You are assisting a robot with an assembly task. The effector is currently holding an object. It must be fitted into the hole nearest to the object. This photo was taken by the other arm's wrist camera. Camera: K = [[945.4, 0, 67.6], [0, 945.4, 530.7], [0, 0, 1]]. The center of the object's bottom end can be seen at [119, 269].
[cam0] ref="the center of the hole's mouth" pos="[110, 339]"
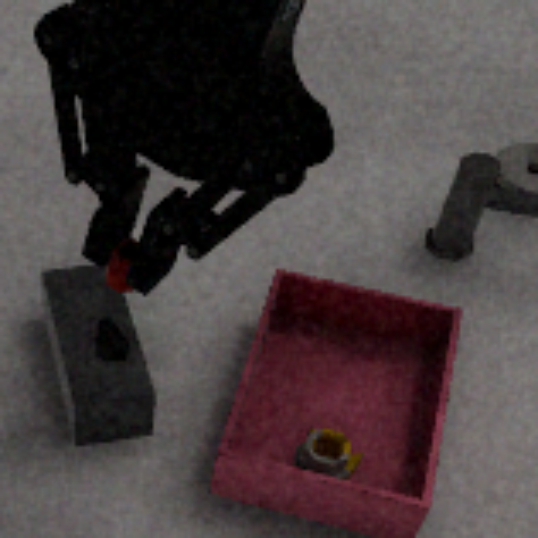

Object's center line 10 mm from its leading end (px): [124, 249]
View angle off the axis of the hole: 44 degrees
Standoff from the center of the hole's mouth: 33 mm
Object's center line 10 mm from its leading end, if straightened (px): [120, 247]
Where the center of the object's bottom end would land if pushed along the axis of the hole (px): [116, 335]
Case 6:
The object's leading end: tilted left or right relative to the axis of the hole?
Left
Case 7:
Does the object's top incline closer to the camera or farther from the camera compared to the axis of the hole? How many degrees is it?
Closer, 6 degrees
